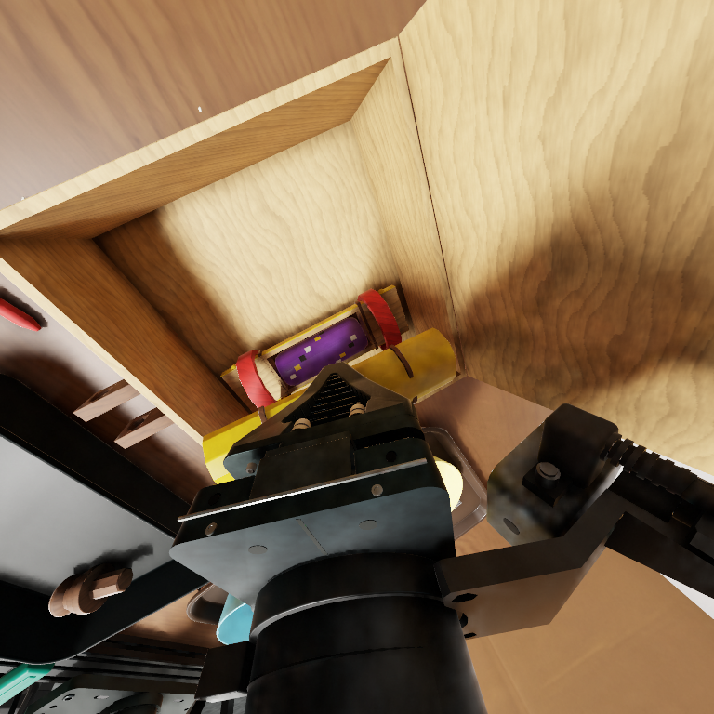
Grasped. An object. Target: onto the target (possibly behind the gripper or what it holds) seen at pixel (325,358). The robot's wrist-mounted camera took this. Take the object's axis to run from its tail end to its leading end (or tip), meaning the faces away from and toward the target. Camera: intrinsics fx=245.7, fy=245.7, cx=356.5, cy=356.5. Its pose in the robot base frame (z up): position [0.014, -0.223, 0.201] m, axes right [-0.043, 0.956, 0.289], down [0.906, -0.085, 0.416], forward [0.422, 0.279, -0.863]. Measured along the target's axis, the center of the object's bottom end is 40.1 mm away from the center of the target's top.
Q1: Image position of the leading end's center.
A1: [340, 401]
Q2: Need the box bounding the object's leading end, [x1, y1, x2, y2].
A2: [201, 325, 438, 481]
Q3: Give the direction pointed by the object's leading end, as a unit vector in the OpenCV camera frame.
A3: [-0.39, -0.40, 0.83]
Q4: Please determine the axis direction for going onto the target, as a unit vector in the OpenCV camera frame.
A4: [-0.29, -0.42, 0.86]
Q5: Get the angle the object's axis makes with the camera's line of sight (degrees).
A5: 39
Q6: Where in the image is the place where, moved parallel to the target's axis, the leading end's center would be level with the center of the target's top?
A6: [328, 372]
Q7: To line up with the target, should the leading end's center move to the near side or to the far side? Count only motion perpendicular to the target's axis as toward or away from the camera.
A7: near side
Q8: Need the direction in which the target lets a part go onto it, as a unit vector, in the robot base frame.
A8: [0.00, 0.00, -1.00]
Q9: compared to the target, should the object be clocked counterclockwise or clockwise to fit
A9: counterclockwise
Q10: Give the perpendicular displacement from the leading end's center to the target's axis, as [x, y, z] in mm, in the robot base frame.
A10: [-11.6, -2.1, 0.0]
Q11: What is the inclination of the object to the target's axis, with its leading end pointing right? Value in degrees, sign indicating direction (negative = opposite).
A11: -6
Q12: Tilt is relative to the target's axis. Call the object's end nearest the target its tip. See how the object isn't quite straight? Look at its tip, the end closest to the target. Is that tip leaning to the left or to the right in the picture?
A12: Left
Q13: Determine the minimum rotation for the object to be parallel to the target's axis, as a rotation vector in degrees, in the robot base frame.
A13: [6, 0, 0]
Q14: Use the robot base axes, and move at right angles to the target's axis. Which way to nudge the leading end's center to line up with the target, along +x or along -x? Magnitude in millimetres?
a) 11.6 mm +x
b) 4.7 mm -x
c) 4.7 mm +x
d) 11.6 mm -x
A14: d
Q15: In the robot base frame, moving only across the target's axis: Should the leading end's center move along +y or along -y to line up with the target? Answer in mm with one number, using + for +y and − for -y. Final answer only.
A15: -2.1
